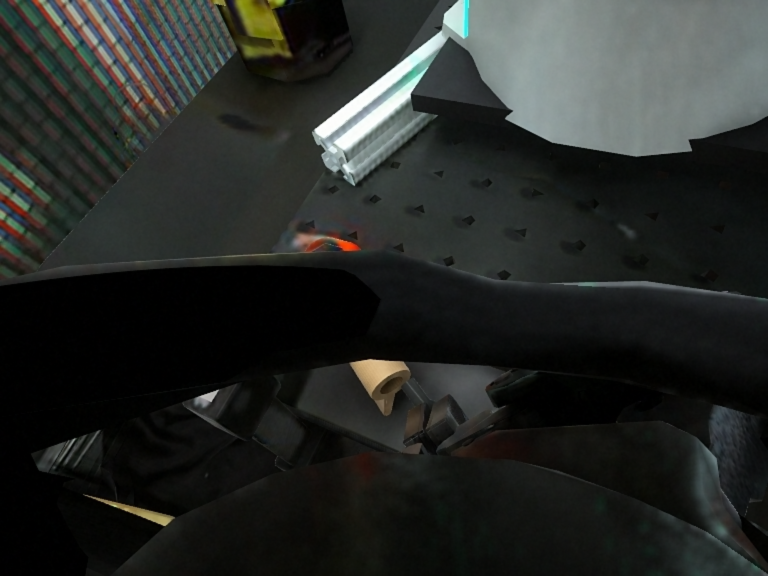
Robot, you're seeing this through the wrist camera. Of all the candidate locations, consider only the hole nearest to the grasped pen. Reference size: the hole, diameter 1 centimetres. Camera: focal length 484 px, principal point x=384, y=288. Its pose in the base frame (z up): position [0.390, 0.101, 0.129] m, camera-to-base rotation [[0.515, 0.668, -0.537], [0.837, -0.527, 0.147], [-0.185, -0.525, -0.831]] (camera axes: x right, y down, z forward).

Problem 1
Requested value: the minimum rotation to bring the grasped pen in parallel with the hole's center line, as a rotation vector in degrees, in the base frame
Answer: [0, -13, -3]
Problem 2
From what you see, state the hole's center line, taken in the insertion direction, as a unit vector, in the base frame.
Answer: [-1.00, 0.00, 0.00]
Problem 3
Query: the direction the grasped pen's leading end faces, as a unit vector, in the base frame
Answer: [-0.97, -0.05, 0.22]
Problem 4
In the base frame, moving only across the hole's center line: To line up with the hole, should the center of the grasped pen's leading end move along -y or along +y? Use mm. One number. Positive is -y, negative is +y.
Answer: 5.4
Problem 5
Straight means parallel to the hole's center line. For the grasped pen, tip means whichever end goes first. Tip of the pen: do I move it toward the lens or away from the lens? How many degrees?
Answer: Away from the lens, 13°
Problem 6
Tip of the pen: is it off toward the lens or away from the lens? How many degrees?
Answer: Toward the lens, 13°
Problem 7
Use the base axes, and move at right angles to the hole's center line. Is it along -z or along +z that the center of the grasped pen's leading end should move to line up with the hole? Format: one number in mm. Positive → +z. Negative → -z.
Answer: -1.4
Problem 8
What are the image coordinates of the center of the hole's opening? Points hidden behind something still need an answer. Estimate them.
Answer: x=391, y=385
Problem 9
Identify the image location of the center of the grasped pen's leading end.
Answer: x=407, y=382
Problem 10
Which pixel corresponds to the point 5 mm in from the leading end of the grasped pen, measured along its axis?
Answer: x=415, y=393
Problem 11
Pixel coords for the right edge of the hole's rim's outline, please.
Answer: x=402, y=377
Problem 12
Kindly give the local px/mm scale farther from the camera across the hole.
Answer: 1.0
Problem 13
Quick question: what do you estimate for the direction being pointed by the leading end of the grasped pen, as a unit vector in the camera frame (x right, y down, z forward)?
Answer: [-0.59, -0.74, 0.33]
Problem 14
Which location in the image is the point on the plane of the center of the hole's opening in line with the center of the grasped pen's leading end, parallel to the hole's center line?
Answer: x=402, y=376
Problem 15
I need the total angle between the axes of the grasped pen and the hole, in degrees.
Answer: 13 degrees
